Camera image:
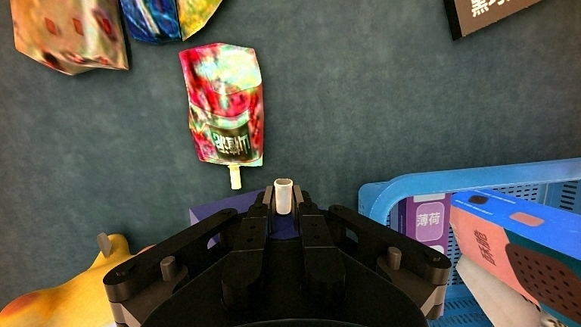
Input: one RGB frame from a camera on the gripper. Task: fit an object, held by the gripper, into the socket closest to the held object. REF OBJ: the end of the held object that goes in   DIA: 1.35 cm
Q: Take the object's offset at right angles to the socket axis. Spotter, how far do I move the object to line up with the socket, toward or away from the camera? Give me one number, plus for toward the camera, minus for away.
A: -5.4 mm

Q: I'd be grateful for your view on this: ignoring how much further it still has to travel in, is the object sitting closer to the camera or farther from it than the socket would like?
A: closer

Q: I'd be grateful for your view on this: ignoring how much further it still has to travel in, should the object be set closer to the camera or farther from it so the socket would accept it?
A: farther

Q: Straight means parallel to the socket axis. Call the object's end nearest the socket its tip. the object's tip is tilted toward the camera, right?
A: no

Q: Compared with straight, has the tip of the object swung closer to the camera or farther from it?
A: farther

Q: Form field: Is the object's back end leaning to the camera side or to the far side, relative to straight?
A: The back end leans 8° to the camera side.
